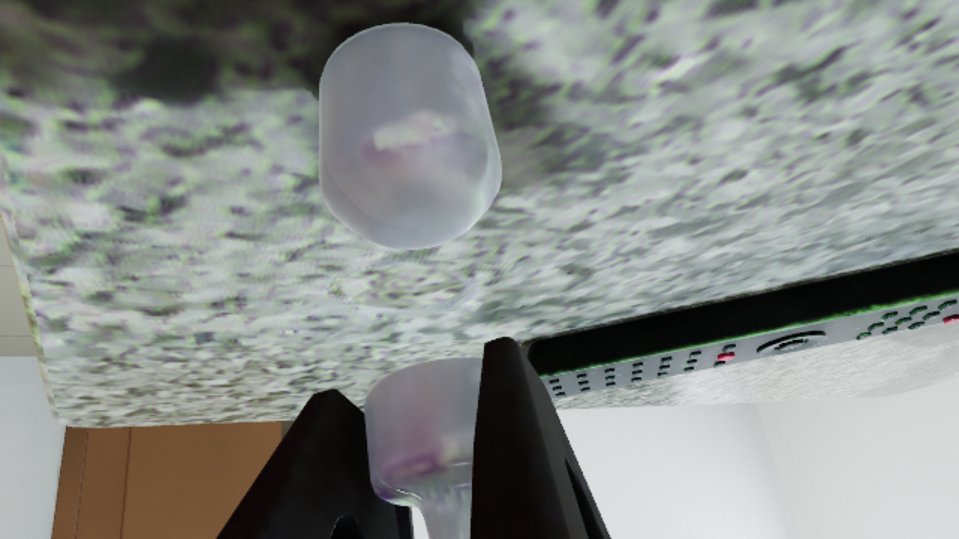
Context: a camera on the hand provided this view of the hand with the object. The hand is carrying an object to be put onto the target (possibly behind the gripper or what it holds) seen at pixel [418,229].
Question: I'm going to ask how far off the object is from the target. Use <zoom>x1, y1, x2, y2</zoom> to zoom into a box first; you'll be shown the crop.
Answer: <zoom>200, 79, 660, 539</zoom>
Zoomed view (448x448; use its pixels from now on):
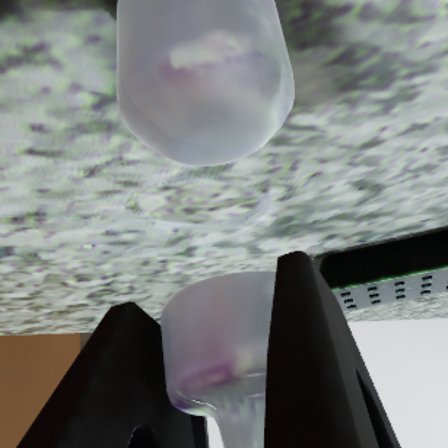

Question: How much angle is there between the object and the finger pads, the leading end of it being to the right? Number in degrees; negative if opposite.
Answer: 0

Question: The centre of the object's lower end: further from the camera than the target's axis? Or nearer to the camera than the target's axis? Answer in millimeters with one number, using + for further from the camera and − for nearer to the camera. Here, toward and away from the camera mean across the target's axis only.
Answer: 1

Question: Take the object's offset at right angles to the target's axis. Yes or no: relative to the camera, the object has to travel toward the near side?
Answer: Yes

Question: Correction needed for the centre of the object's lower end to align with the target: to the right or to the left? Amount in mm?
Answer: 1 mm left

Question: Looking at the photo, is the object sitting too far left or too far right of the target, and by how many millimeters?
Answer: Too far right, 1 mm

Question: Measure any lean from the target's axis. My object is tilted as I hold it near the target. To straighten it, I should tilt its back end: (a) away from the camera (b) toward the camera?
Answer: a

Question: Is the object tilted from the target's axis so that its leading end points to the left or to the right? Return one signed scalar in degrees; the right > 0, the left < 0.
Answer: 0

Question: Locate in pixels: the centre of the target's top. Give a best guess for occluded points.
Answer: [213, 146]

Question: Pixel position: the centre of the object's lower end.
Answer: [239, 302]

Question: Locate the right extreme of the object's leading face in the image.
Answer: [317, 291]

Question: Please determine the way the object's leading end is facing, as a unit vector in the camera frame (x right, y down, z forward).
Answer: [-0.15, -0.83, 0.54]

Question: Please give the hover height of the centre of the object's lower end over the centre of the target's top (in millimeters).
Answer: 26

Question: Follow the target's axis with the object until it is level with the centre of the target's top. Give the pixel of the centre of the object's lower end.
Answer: [220, 148]

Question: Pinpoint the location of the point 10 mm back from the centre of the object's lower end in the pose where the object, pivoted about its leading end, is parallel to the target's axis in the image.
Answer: [249, 373]

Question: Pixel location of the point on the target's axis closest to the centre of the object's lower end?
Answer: [232, 302]
